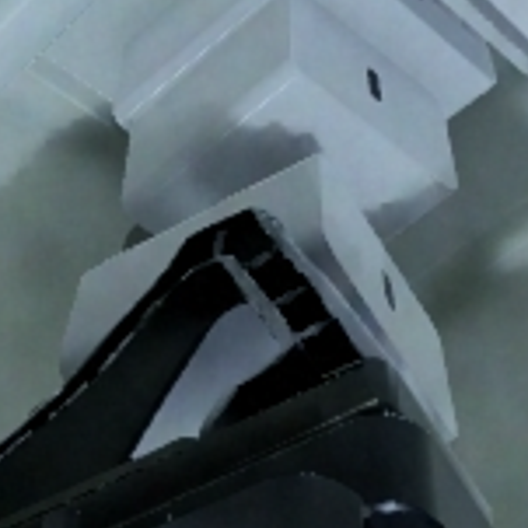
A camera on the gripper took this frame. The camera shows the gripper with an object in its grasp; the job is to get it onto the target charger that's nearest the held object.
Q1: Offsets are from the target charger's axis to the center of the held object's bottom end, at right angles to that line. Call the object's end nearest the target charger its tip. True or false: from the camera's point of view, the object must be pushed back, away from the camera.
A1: False
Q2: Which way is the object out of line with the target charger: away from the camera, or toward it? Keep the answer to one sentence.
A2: It is out of line away from the camera.
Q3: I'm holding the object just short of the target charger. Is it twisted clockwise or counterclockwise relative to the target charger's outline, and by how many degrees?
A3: Clockwise, 16.3 degrees.
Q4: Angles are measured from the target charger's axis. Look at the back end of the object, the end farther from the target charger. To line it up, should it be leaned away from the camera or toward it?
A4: Away
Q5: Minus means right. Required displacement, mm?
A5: -4.2 mm
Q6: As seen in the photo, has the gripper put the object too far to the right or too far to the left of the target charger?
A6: It has put it too far to the left.
